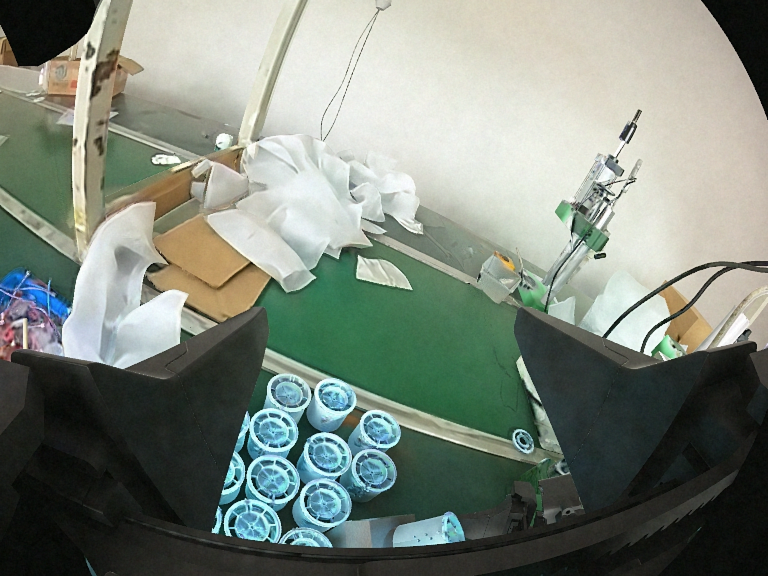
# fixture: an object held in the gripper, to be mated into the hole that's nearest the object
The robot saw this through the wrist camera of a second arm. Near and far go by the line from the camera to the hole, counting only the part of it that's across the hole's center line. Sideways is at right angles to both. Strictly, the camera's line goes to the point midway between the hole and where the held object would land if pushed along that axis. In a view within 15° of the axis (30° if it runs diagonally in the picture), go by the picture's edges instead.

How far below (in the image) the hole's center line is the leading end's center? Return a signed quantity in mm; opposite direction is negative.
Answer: -4.1
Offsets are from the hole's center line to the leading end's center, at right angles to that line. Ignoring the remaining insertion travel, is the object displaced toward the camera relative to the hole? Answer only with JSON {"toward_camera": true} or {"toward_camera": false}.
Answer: {"toward_camera": false}
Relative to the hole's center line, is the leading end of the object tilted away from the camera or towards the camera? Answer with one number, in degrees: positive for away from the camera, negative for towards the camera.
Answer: -5
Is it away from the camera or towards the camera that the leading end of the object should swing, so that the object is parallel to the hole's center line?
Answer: Away
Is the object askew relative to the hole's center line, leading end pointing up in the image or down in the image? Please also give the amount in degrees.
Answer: 7° down
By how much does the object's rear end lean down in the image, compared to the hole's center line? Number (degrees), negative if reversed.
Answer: -7
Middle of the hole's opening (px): [398, 551]
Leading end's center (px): [405, 547]
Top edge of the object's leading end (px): [401, 525]
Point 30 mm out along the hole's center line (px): [424, 550]
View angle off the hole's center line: 56°
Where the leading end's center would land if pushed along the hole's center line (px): [401, 547]
